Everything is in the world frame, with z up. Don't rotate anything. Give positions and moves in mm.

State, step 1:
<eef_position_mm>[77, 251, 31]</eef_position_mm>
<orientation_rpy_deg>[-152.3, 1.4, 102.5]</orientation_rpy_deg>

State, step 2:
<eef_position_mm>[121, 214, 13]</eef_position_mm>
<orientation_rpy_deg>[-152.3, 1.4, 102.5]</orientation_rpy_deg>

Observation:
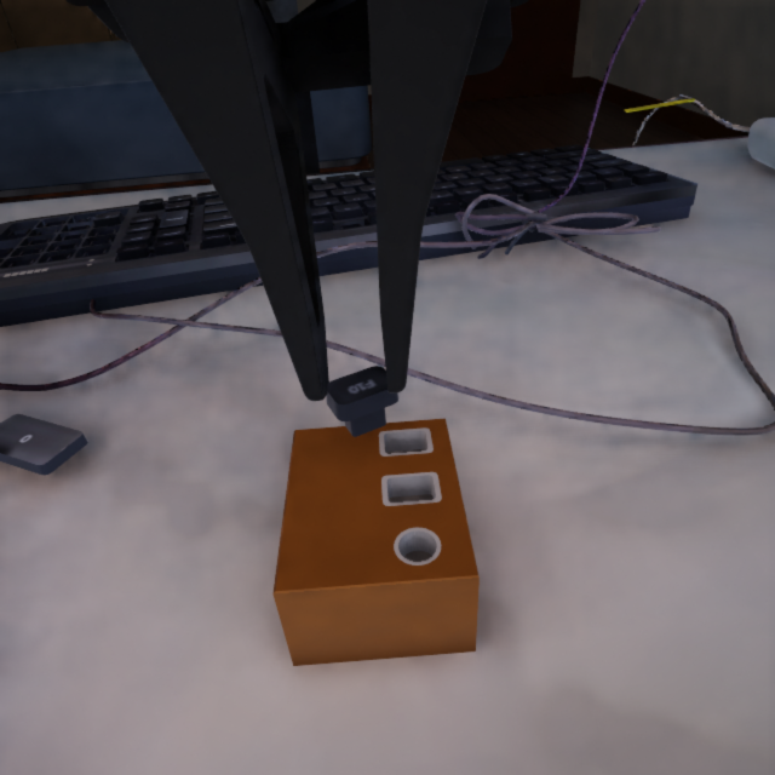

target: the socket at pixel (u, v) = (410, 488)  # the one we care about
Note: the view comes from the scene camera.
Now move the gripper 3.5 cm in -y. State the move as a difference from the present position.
[0, -35, 0]
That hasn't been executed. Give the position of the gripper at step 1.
[77, 251, 31]
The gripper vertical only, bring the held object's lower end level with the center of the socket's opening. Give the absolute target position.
[121, 214, -7]
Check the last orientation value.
[-152.3, 1.4, 102.5]
